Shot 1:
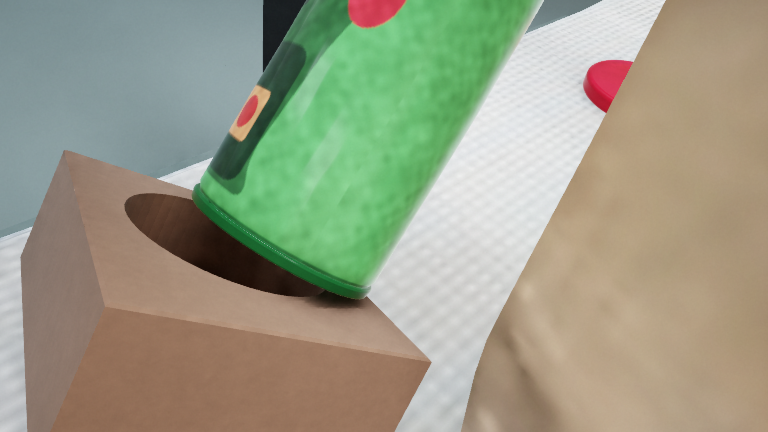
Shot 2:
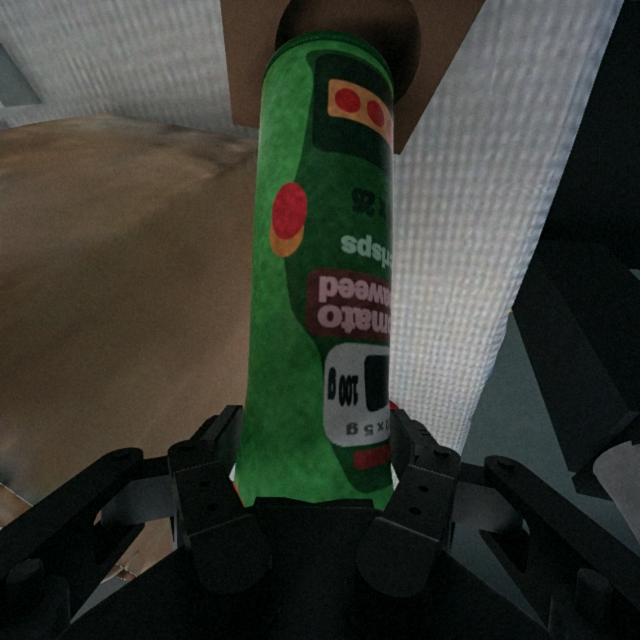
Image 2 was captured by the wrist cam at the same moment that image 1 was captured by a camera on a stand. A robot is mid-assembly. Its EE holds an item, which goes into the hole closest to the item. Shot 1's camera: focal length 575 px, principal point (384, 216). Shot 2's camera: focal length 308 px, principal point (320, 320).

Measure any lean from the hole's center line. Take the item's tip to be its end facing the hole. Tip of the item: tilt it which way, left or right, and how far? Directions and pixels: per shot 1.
6° to the right

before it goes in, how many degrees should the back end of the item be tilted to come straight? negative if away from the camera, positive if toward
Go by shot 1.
+5°

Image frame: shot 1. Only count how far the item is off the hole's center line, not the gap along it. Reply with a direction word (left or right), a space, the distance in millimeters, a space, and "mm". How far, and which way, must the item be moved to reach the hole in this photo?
left 15.0 mm

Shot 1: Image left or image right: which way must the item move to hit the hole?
Image left

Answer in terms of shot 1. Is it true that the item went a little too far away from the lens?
Yes

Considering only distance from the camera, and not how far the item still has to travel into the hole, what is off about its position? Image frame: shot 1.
It is too far from the camera
